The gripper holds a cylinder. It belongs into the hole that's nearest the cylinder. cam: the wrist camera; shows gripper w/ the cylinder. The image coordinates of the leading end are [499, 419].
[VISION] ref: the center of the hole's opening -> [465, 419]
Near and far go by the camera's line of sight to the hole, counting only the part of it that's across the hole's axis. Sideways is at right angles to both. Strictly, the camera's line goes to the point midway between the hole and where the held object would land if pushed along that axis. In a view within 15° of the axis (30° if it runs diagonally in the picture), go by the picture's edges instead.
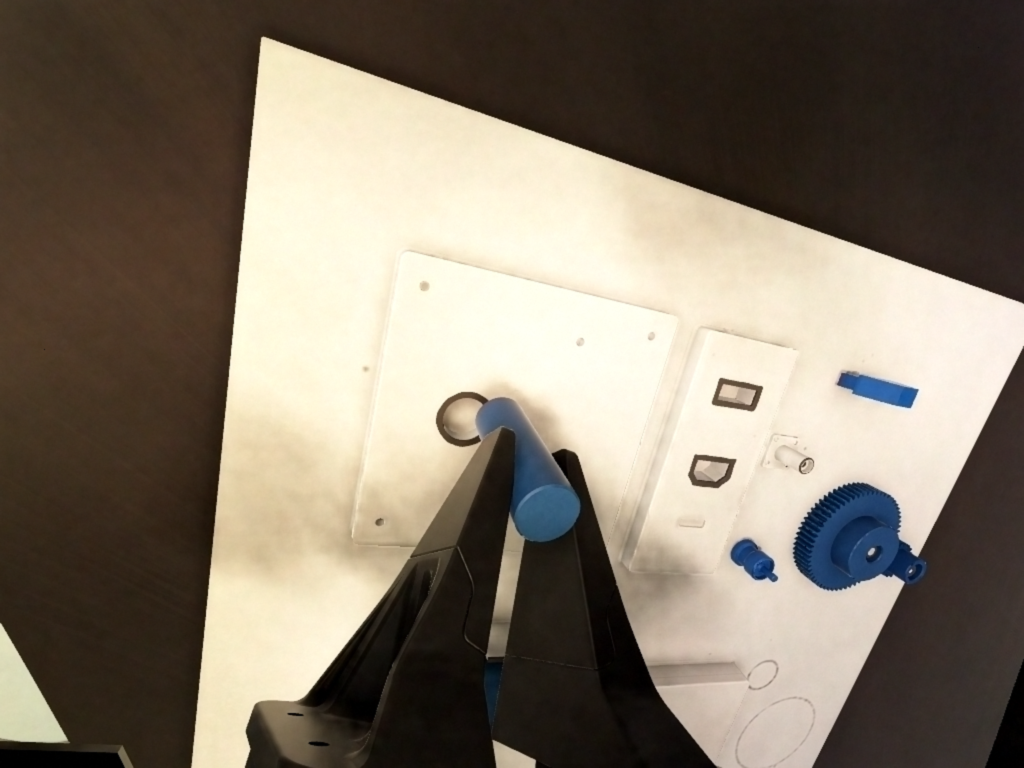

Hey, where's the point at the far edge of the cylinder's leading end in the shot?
[509, 437]
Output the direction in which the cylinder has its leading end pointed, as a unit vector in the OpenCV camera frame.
[-0.25, -0.38, 0.89]
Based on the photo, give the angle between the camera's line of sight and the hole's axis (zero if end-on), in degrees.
23 deg
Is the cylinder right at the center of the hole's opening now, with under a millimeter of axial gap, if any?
No
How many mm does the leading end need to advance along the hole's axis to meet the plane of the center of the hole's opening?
24.0 mm
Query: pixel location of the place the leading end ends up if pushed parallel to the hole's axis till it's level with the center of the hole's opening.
[484, 396]
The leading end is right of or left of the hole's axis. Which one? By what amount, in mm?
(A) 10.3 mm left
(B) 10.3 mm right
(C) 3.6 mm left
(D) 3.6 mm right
B
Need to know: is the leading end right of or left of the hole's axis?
Right
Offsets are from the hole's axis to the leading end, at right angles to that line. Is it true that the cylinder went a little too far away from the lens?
No
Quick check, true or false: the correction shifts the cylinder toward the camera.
False
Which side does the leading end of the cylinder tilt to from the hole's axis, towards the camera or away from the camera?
Towards
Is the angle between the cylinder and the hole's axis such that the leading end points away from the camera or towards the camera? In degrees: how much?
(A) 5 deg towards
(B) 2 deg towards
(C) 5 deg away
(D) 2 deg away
A
